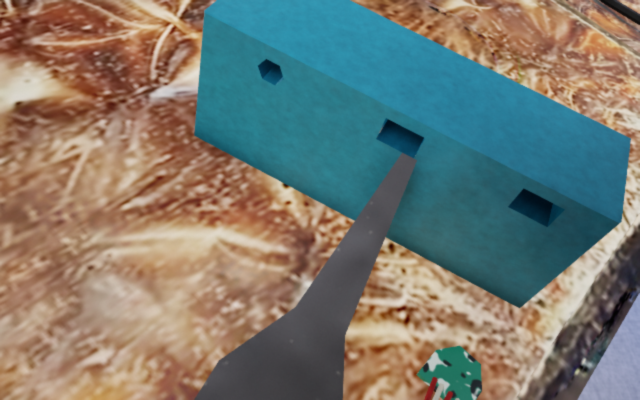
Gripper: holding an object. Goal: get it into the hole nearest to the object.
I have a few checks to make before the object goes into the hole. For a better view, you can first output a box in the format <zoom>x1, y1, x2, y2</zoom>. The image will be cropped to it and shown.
<zoom>350, 90, 480, 220</zoom>
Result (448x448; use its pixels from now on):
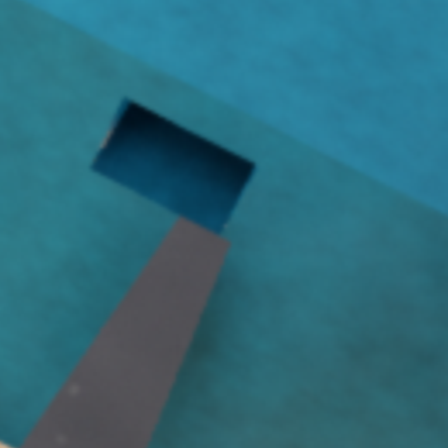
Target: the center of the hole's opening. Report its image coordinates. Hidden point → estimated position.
(172,167)
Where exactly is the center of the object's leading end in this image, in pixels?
(194,250)
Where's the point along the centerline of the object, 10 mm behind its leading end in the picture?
(141,349)
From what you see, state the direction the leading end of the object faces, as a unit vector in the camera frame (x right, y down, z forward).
[0.45, -0.71, 0.55]
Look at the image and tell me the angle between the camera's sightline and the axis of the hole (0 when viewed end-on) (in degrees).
42 degrees
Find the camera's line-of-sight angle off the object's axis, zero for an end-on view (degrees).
49 degrees
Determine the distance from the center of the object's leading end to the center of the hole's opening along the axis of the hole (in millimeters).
7.0 mm
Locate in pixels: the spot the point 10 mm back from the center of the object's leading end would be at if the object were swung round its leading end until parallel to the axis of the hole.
(146,342)
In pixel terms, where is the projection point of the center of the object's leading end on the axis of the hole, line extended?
(140,225)
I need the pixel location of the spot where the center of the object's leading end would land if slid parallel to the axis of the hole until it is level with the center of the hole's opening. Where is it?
(224,191)
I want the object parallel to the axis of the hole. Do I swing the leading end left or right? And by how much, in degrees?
Left, 1 degree
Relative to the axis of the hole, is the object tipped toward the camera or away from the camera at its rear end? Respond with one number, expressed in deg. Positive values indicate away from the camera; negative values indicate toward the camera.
5
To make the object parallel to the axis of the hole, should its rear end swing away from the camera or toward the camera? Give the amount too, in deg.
Toward, 5 degrees
